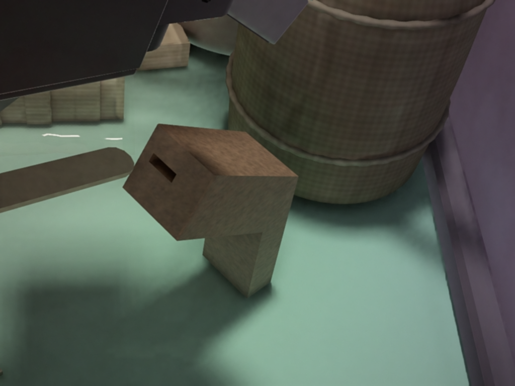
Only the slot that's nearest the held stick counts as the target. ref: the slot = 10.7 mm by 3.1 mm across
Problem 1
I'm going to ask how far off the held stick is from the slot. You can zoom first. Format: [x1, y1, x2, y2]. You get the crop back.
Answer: [0, 80, 200, 280]
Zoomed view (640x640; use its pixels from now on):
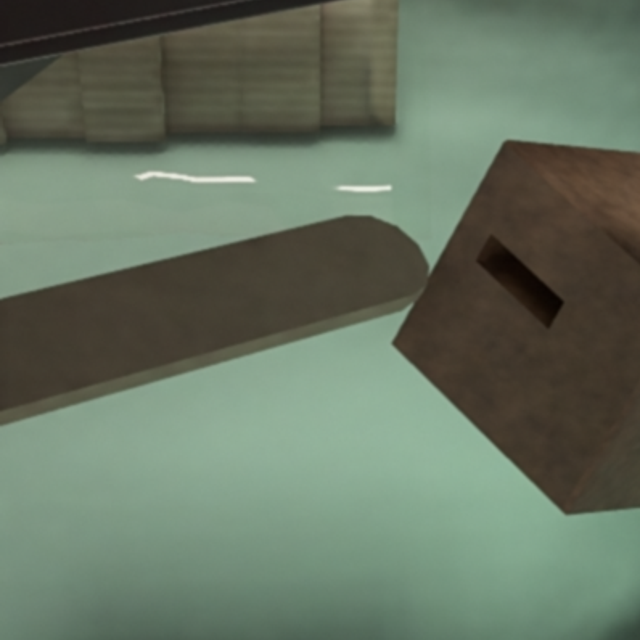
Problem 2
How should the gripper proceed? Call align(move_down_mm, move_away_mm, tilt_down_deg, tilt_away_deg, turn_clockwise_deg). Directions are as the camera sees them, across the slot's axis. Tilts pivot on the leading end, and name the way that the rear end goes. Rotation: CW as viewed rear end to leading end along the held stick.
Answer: align(2.3, -0.7, -12, -5, -11)
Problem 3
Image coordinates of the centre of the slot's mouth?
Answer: (519, 281)
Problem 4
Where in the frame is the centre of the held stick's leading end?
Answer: (414, 252)
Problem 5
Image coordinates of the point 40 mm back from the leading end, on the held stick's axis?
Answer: (32, 353)
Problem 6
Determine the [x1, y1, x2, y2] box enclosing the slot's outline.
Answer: [475, 233, 564, 329]
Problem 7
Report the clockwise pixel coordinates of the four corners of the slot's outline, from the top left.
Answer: (490, 233), (564, 301), (548, 329), (475, 260)
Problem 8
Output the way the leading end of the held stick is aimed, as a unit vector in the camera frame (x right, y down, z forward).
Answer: [0.59, -0.22, 0.77]
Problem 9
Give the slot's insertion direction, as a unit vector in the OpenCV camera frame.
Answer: [0.53, -0.01, 0.85]
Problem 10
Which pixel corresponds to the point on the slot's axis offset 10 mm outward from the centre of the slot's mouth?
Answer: (447, 279)
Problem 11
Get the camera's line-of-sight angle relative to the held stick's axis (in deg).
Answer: 47.3 degrees
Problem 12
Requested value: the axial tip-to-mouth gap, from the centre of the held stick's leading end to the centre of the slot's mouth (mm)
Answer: 13.7 mm
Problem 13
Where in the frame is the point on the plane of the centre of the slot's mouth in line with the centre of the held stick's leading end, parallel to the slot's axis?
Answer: (514, 256)
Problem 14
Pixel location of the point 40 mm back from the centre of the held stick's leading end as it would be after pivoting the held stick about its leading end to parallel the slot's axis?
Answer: (51, 239)
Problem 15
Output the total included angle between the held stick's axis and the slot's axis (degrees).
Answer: 13.2 degrees
